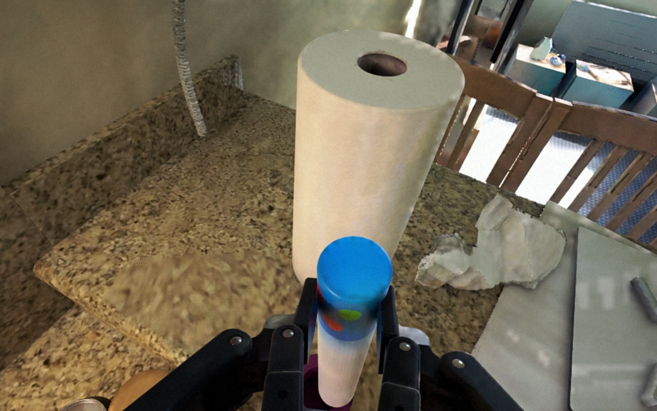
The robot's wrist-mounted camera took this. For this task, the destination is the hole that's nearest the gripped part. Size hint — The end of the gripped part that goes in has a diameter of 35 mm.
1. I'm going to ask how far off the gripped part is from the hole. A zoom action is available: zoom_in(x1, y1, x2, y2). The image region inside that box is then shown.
zoom_in(270, 271, 410, 411)
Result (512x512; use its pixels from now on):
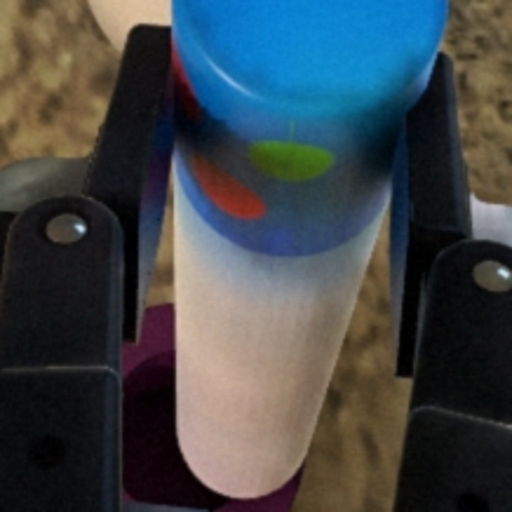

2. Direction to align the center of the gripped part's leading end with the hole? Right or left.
left

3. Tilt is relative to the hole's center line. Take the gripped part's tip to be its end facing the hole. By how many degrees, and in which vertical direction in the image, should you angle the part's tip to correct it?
2° down

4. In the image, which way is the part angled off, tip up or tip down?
Tip up

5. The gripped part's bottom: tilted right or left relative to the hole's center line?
right

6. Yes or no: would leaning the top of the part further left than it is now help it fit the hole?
no

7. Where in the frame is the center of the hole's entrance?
(183, 430)

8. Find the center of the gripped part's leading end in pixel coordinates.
(243, 423)

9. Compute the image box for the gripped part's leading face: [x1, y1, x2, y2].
[177, 351, 310, 499]

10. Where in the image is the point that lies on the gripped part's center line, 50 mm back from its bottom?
(248, 368)

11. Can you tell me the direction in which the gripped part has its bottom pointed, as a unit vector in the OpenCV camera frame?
[0.00, 0.65, 0.76]

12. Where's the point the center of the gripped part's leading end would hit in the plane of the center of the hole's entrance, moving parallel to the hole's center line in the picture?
(240, 431)

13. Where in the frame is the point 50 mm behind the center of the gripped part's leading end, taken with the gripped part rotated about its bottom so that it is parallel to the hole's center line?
(269, 362)
